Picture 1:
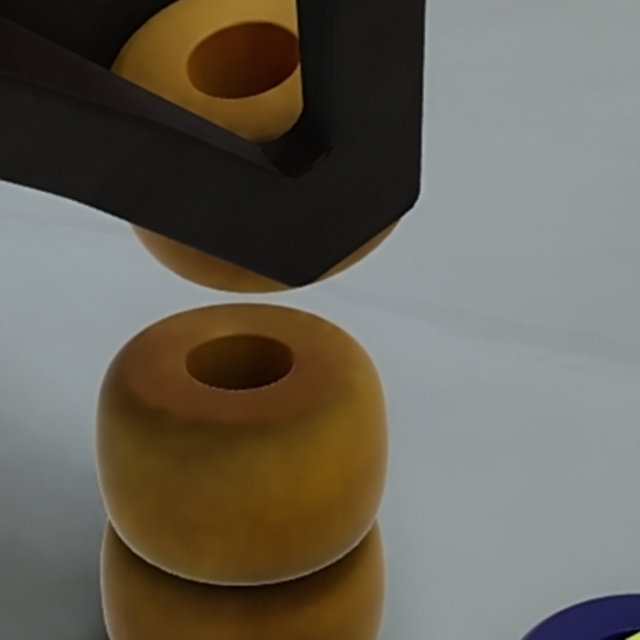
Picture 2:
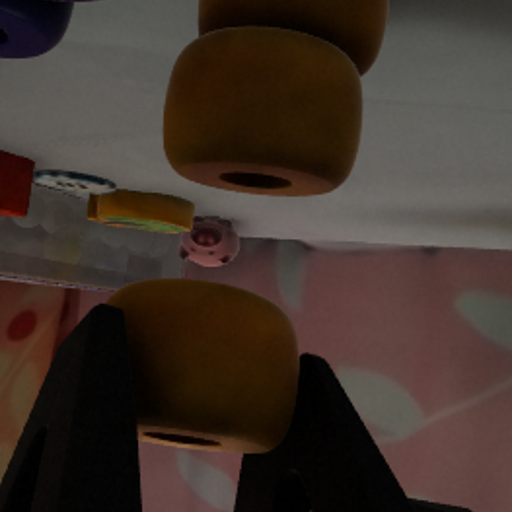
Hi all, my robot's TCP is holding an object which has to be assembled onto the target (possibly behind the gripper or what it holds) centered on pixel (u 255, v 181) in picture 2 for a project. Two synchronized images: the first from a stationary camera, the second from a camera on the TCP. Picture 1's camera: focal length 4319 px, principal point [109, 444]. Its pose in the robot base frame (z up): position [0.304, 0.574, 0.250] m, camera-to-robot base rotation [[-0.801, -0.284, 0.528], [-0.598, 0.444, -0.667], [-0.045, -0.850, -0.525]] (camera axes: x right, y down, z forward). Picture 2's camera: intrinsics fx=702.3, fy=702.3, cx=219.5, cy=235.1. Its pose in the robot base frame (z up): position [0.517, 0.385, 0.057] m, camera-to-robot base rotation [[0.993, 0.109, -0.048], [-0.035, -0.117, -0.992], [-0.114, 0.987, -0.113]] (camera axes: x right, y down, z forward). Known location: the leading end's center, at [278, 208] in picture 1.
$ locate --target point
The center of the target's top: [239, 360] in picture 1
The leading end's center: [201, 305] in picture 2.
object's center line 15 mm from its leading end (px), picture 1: [249, 87]
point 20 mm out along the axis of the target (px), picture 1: [232, 177]
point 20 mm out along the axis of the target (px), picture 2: [240, 319]
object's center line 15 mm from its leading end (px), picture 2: [186, 412]
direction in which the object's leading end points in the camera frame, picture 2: [0.13, -0.92, 0.38]
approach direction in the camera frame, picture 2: [0.11, -0.99, 0.11]
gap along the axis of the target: 18.6 mm
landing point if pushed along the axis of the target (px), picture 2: [217, 176]
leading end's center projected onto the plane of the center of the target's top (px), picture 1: [282, 379]
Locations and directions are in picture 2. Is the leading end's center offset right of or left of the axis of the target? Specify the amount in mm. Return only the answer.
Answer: left, 5.6 mm
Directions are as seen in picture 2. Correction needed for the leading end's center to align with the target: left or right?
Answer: right
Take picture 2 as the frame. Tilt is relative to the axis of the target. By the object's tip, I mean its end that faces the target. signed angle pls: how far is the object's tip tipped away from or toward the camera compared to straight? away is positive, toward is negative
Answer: +15.6°
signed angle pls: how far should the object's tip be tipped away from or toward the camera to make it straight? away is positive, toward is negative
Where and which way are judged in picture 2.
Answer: -15.6°
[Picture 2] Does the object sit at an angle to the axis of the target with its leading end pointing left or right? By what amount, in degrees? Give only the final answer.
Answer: right, 1.0°
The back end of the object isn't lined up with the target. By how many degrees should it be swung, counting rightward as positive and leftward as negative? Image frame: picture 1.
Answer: +8.7°
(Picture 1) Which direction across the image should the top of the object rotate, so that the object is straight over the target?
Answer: Right
